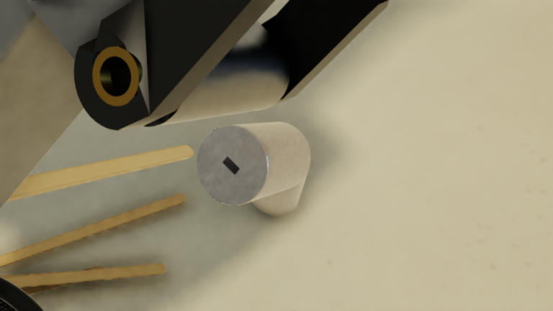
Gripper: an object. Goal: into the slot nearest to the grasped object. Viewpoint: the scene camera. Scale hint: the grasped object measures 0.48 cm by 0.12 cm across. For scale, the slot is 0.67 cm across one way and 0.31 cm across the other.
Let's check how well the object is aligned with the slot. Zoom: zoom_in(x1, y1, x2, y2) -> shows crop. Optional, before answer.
zoom_in(120, 80, 250, 210)
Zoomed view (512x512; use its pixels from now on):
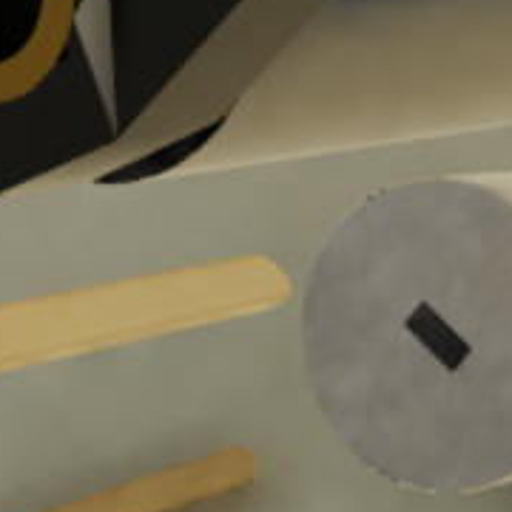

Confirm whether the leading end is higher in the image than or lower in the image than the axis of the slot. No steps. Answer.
higher

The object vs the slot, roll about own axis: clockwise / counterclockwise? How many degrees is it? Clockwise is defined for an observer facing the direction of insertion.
8° clockwise

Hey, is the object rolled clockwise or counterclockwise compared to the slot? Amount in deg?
8° clockwise

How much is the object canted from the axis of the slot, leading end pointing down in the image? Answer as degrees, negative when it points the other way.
-3

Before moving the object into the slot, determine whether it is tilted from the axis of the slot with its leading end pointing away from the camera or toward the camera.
toward

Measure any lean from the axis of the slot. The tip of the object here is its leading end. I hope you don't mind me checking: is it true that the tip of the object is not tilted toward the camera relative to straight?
No

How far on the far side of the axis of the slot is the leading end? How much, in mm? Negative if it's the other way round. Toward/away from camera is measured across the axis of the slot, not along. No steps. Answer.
+1.4

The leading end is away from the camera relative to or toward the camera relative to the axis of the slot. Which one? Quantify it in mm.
1.4 mm away
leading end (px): [279, 277]
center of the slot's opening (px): [437, 336]
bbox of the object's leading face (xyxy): [259, 251, 299, 303]
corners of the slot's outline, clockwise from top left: [423, 299], [472, 349], [452, 373], [403, 323]
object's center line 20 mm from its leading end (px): [132, 309]
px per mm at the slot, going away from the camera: 9.7
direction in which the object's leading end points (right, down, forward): [0.43, -0.13, 0.90]
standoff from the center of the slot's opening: 23.1 mm
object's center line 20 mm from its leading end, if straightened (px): [140, 295]
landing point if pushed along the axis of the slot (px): [411, 260]
